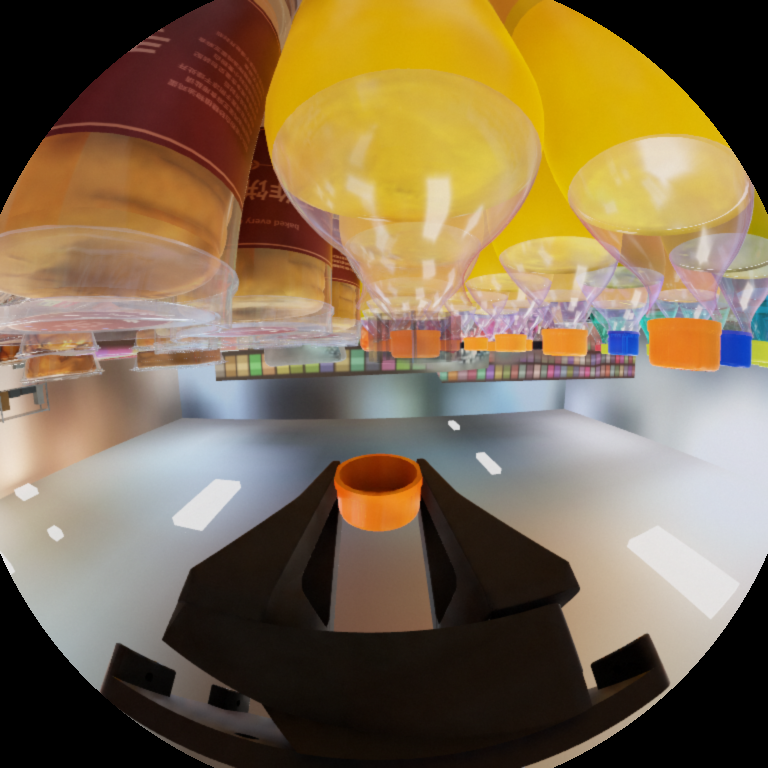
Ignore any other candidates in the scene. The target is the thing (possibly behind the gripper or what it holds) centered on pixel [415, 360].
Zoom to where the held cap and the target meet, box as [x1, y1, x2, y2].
[250, 300, 530, 580]
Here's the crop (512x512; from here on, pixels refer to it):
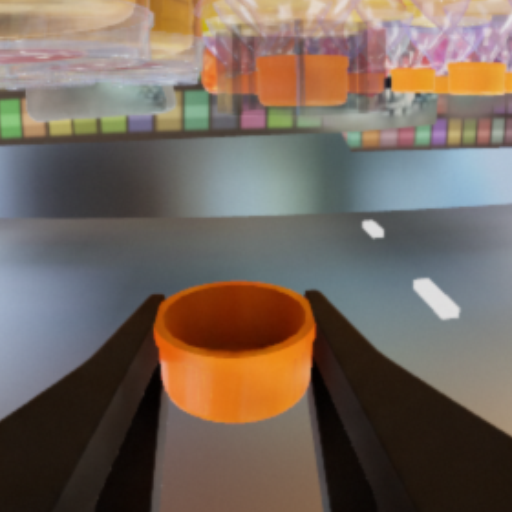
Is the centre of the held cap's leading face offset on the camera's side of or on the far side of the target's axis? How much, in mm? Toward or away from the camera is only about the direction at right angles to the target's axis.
Unclear from this view: somewhere between 10.0 mm to the far side and 25.0 mm to the far side. A closer look or another angle would help.
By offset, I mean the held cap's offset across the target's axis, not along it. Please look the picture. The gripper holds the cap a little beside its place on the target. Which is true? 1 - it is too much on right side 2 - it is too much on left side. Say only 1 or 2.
2
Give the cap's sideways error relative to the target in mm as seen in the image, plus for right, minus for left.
-12.0 mm
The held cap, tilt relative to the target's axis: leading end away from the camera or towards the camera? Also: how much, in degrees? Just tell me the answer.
towards, 4°
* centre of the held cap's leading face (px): (234, 314)
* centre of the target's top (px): (301, 111)
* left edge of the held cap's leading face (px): (154, 313)
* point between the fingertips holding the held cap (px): (235, 313)
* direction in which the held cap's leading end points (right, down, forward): [-0.02, -0.98, -0.19]
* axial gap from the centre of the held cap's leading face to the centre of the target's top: 39.3 mm
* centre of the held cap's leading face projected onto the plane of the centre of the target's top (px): (229, 109)
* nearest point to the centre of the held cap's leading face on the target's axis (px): (300, 344)
